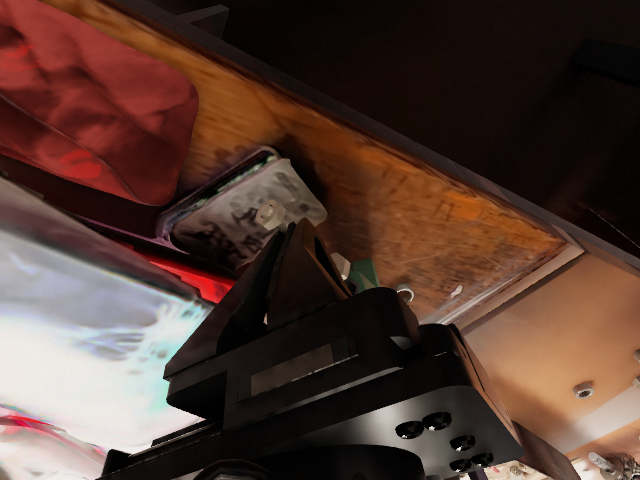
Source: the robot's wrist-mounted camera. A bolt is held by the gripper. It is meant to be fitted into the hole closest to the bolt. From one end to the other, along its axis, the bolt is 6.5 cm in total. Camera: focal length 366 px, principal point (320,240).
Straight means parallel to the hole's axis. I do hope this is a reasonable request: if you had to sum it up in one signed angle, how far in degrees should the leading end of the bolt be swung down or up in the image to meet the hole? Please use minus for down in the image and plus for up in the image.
+5°
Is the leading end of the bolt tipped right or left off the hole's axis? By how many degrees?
right, 4°
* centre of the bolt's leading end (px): (337,270)
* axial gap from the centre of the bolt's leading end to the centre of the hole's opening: 22 mm
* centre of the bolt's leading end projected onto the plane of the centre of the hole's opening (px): (352,282)
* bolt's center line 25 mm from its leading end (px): (314,251)
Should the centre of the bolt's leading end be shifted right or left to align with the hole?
left
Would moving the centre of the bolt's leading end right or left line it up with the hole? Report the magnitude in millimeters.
left, 6 mm
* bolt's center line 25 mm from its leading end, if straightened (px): (317,254)
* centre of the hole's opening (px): (342,292)
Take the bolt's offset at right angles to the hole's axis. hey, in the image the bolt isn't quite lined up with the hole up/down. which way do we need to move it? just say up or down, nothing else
down
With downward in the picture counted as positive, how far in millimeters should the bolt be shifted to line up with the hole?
+6 mm
